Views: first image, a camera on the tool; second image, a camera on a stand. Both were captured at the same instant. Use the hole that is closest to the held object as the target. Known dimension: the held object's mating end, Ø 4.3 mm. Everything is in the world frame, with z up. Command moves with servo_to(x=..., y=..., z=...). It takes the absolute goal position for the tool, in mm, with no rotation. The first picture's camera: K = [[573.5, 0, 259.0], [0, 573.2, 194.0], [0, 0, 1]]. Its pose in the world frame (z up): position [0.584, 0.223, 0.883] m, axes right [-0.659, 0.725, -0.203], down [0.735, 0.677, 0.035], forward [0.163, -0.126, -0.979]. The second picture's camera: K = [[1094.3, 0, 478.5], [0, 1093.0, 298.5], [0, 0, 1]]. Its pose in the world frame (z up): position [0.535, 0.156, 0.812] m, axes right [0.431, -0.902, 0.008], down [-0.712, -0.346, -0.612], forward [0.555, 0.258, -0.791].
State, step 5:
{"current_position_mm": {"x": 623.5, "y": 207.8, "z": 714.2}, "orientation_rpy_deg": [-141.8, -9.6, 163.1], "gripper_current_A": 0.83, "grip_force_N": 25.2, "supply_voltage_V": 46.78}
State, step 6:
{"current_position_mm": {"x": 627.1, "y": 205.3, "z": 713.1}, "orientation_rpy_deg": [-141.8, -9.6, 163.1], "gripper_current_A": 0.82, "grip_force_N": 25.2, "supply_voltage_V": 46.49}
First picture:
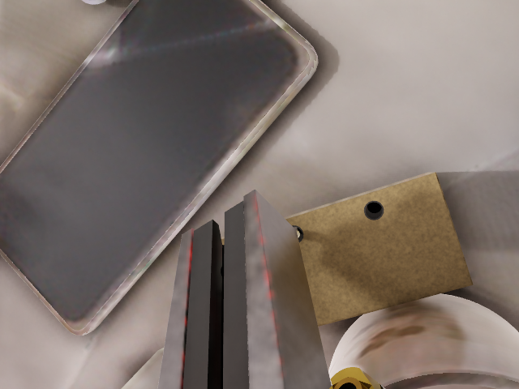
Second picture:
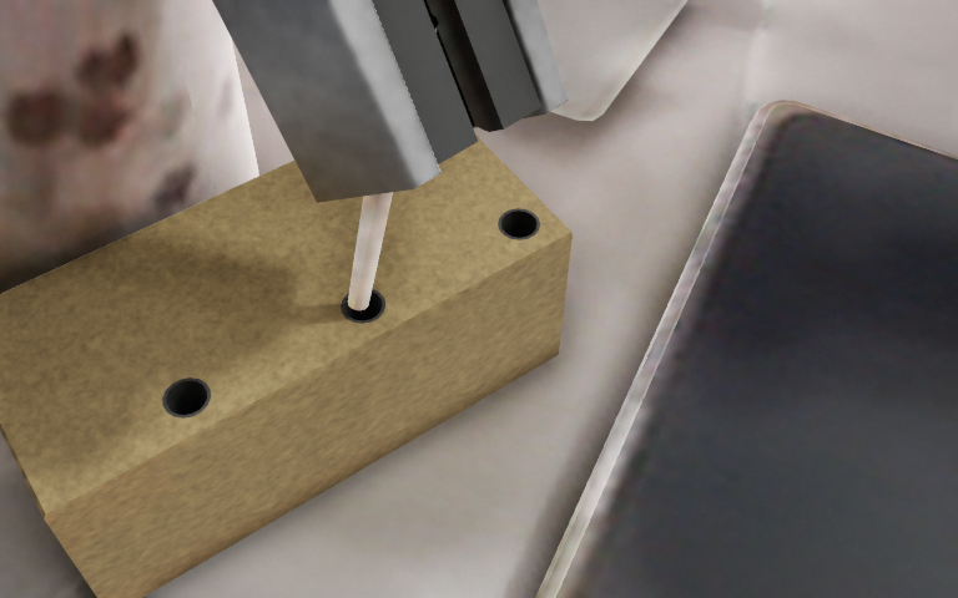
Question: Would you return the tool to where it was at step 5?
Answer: servo_to(x=623.5, y=207.8, z=714.2)
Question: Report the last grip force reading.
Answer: 25.2 N
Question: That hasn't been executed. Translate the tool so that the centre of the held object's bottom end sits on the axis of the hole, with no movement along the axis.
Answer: servo_to(x=627.9, y=205.0, z=713.1)
